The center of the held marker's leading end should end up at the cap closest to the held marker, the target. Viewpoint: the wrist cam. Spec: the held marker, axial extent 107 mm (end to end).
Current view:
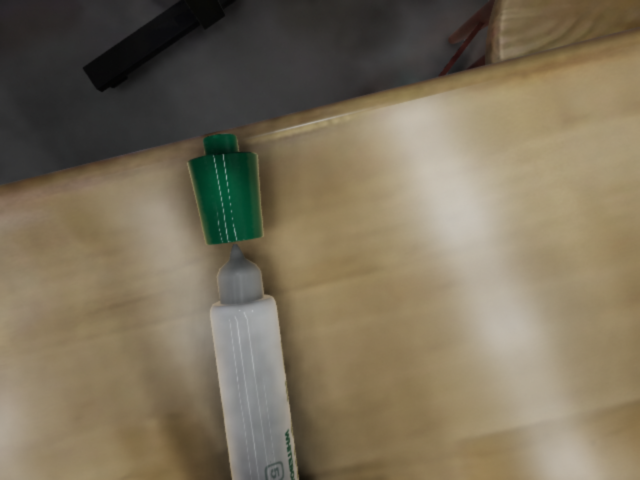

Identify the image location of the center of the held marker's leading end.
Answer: (235, 244)
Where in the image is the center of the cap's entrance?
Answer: (235, 240)
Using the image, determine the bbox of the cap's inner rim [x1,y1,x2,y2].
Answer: [208, 237, 261, 244]
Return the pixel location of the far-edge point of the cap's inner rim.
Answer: (235, 240)
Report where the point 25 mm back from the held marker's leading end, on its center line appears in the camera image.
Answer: (247, 336)
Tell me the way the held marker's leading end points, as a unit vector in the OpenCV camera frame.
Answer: [-0.12, -0.99, -0.04]
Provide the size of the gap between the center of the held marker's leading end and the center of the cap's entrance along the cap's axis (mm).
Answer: 0.9
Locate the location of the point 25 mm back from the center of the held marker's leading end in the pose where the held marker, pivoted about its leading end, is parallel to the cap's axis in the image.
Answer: (248, 336)
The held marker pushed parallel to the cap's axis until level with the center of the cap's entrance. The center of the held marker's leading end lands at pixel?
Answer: (234, 240)
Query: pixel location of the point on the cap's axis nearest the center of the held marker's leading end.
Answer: (235, 244)
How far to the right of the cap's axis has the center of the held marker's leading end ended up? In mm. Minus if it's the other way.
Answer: -0.2
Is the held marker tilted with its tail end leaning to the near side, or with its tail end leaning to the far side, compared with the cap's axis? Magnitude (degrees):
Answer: 1° to the near side
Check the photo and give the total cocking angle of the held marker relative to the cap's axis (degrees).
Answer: 1
